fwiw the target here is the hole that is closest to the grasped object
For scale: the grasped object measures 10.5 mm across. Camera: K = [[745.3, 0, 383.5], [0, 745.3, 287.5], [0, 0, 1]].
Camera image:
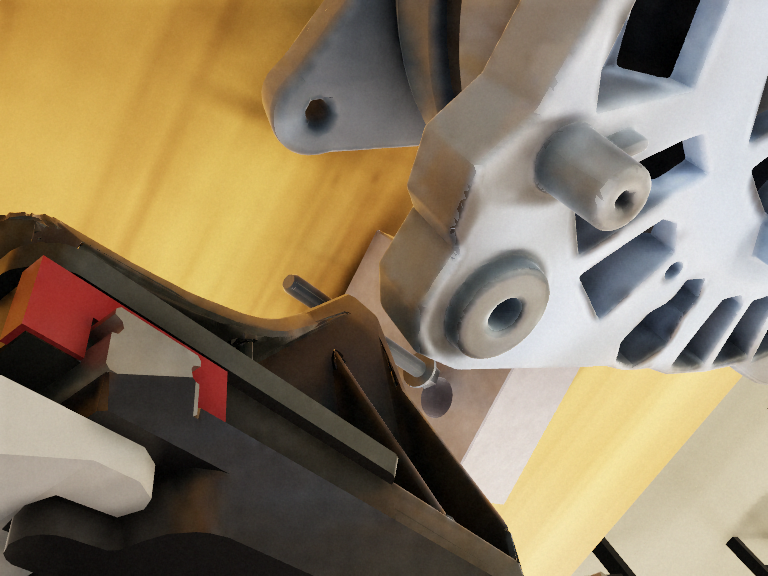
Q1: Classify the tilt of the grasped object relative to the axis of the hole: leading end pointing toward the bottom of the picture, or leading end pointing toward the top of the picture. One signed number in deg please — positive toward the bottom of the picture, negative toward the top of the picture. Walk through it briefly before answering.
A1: Leading end at x=430, y=376
50 mm back along its center line: x=316, y=300
If it were straight, that would be at x=292, y=339
The difference has a component of 43.1 px toward the top of the picture
At about 4.23 px/mm, that's 43.1 / 4.23 = 10.2 mm
Its tail end leans asin(10.2 / 50) = 12° that way, so its leading end points toward the bottom of the picture
=> 12
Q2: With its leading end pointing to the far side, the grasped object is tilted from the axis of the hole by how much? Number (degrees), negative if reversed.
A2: 4
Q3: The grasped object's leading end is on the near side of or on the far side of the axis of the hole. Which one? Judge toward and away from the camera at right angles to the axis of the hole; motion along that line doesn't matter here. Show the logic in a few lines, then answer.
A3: Leading end at x=430, y=376, hole at x=436, y=397
Gap along the axis ≈ 3.2 mm
Pushed straight in, it lands at x=437, y=378
Its miss has a component of 3.5 px to the far side
Scale that way ≈ 2.64 px/mm
Offset = 3.5 / 2.64 = 1.3 mm
=> Far side
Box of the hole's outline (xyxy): [420, 376, 452, 418]
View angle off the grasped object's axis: 40°
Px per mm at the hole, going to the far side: 2.7
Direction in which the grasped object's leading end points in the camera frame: [0.58, 0.44, 0.68]
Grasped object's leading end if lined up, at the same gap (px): x=429, y=395
